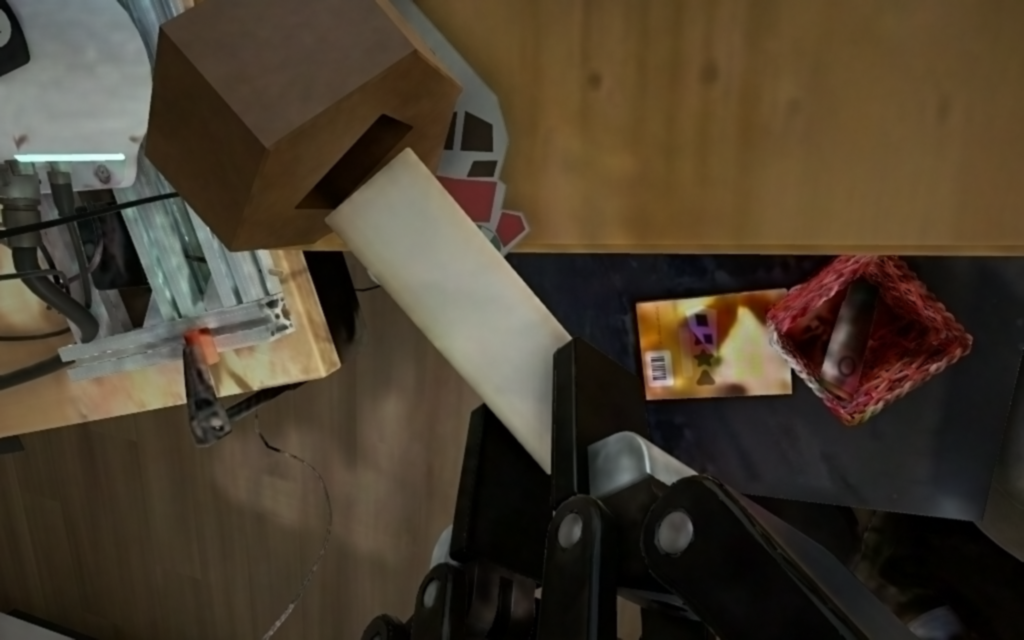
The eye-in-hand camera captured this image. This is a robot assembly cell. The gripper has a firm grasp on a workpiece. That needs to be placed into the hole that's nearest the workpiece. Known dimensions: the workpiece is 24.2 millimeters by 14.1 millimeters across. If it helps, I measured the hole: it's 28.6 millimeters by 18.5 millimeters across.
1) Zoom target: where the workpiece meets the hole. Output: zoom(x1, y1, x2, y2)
zoom(200, 90, 620, 510)
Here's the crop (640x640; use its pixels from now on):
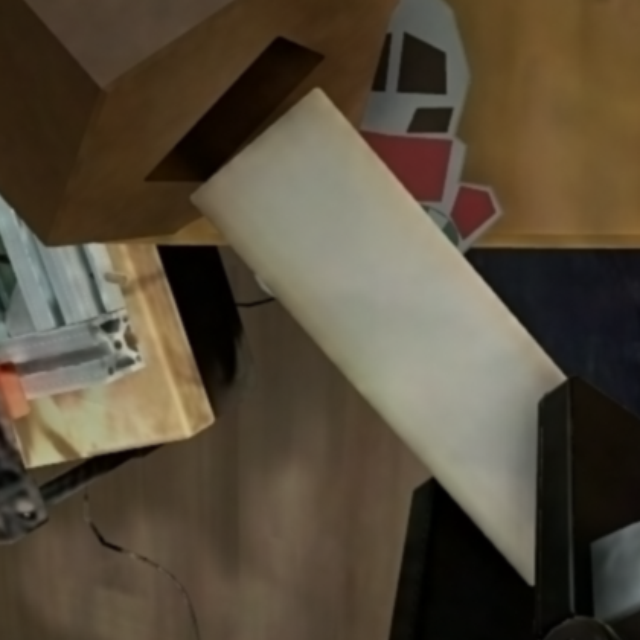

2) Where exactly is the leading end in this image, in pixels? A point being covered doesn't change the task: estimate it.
(262, 149)

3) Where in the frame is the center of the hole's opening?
(238, 116)

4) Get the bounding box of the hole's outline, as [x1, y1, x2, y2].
[141, 35, 326, 182]

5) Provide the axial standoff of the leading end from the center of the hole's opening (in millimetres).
6

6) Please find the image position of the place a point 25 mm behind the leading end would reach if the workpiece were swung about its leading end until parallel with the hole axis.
(373, 277)

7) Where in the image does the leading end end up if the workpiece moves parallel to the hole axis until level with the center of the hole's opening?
(236, 119)

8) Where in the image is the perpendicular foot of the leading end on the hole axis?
(264, 146)

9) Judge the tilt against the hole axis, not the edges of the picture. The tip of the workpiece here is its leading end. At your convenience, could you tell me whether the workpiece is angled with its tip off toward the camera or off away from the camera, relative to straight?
Toward

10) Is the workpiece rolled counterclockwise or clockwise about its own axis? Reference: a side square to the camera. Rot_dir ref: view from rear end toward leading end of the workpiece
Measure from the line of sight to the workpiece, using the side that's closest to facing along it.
Counterclockwise

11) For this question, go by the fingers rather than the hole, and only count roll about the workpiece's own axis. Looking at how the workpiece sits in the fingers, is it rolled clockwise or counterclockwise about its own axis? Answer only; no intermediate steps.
Clockwise

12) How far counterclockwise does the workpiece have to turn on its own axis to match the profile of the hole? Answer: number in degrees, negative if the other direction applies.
14

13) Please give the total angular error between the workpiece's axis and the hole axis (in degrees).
3
